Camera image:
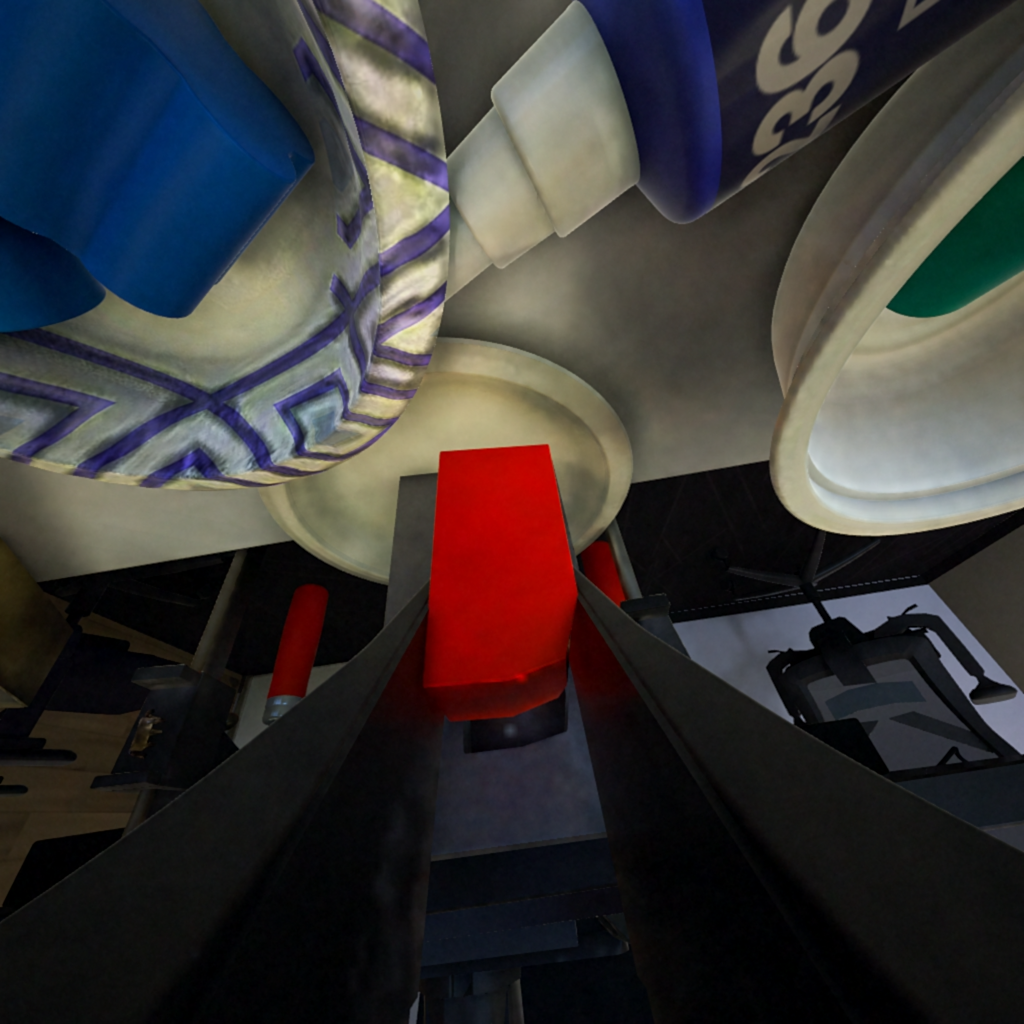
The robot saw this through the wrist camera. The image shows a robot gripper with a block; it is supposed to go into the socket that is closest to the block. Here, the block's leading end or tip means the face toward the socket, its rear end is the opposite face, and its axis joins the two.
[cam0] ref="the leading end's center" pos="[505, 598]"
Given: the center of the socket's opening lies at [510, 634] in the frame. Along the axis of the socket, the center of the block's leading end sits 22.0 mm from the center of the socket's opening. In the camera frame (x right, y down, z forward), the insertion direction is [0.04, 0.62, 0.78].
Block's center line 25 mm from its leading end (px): [500, 547]

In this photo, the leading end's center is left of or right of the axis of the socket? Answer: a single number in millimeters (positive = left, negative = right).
0

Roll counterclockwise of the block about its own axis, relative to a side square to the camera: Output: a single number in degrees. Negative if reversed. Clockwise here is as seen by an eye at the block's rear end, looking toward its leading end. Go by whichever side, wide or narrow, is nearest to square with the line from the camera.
-2

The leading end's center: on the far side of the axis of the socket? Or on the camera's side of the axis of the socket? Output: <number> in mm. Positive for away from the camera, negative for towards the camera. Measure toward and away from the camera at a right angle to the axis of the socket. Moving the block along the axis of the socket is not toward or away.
2

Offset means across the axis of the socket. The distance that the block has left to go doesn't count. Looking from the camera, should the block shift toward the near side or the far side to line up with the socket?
Near side
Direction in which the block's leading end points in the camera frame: [0.03, 0.63, 0.78]
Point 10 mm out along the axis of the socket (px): [509, 622]

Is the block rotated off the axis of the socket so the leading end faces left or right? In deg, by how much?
Left, 1°

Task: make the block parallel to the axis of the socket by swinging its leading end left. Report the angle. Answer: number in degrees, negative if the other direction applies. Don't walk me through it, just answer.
-1
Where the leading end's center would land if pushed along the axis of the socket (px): [509, 629]
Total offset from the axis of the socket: 2 mm
